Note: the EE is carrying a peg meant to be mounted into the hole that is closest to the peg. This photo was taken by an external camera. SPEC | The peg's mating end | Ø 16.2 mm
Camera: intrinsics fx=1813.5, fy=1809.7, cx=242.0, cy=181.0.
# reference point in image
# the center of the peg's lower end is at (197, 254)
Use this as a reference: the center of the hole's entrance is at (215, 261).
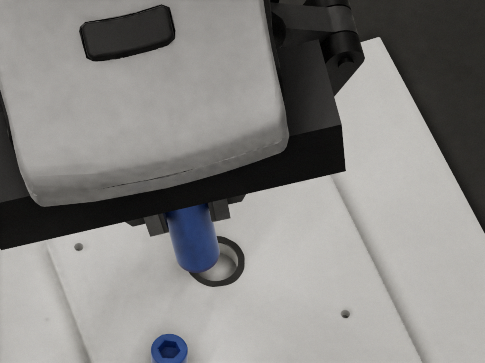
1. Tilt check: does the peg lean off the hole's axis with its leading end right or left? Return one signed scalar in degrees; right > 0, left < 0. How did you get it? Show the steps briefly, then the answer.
Leading end at (197, 254)
30 mm back along its center line: (187, 212)
If it were straight, that would be at (198, 211)
The difference has a component of 11.1 px left
At about 2.86 px/mm, that's 11.1 / 2.86 = 3.9 mm
Its tail end leans asin(3.9 / 30) = 7° that way, so its leading end points right
Answer: 7
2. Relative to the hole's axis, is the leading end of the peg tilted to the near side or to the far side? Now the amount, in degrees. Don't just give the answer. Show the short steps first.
Leading end at (197, 254)
30 mm back along its center line: (187, 212)
If it were straight, that would be at (198, 211)
The difference has a component of 1.4 px to the near side
At about 2.43 px/mm, that's 1.4 / 2.43 = 0.6 mm
Its tail end leans asin(0.6 / 30) = 1° that way, so its leading end points to the far side
Answer: Far side, 1°
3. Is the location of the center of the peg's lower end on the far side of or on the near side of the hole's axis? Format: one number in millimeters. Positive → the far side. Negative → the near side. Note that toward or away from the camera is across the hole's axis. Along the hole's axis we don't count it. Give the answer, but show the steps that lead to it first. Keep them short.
Leading end at (197, 254), hole at (215, 261)
Gap along the axis ≈ 15.5 mm
Pushed straight in, it lands at (197, 274)
Its miss has a component of 14.4 px to the near side
Scale that way ≈ 2.33 px/mm
Offset = 14.4 / 2.33 = 6.2 mm
Answer: -6.2
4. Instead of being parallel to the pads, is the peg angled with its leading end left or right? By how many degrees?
0°
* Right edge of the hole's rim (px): (238, 261)
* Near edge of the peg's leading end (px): (197, 273)
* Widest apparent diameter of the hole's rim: 46 px
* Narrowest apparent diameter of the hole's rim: 40 px
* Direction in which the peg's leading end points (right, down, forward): [0.10, 0.52, 0.85]
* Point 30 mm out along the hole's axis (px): (216, 219)
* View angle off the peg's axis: 30°
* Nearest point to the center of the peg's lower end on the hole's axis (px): (216, 240)
